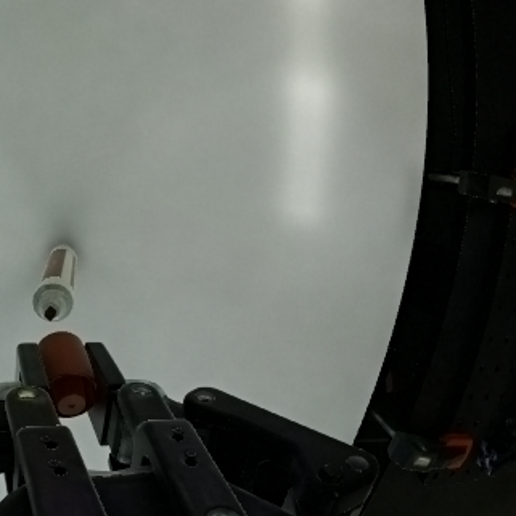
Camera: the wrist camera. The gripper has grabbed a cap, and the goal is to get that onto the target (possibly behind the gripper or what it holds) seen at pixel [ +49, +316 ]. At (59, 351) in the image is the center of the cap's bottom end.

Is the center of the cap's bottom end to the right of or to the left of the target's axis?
Right
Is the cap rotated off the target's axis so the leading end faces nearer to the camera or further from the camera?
Nearer
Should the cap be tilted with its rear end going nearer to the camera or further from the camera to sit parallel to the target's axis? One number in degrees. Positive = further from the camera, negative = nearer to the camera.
-9
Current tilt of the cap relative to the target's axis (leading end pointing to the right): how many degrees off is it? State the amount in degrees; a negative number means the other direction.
-13
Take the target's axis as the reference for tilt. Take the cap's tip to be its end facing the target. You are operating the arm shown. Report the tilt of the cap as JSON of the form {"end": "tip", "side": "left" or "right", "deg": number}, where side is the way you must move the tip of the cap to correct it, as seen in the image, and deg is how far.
{"end": "tip", "side": "right", "deg": 13}
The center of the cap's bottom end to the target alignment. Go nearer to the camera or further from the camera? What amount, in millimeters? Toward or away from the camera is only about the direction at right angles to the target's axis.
7 mm nearer
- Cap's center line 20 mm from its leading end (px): (67, 385)
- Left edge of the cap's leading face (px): (35, 350)
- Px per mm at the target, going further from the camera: 2.4
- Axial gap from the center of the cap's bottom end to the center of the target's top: 18 mm
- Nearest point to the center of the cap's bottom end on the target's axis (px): (45, 332)
